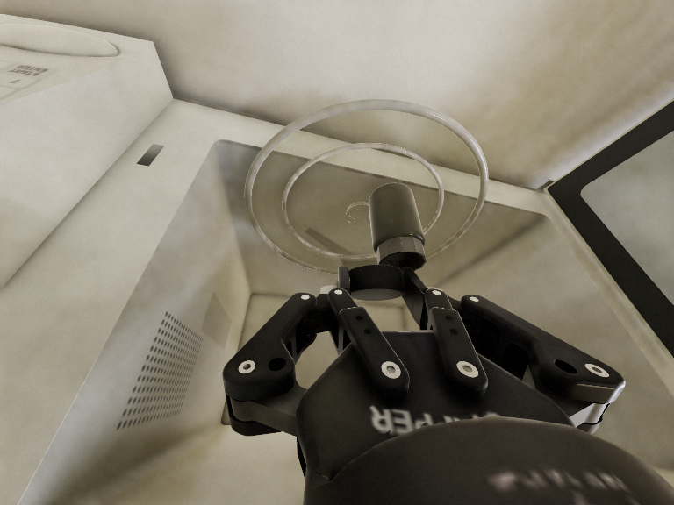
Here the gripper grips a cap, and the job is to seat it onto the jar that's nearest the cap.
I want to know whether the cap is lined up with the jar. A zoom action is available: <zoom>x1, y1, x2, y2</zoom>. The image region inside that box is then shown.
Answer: <zoom>240, 200, 430, 390</zoom>
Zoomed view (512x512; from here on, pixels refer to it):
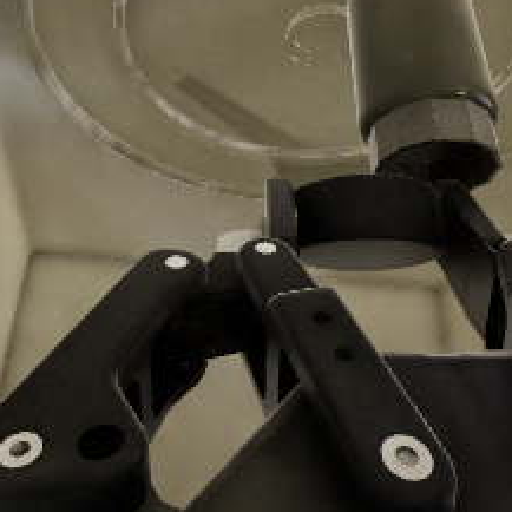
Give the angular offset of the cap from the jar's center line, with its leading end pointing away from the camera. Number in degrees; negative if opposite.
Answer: -9
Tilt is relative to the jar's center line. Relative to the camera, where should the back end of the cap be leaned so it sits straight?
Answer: Toward the camera
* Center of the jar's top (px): [436, 172]
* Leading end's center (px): [361, 197]
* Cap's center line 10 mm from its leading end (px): [363, 231]
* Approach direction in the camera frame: [0.00, -0.84, 0.54]
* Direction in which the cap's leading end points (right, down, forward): [0.01, -0.92, 0.40]
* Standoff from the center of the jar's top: 8.2 mm
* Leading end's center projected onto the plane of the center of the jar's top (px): [358, 172]
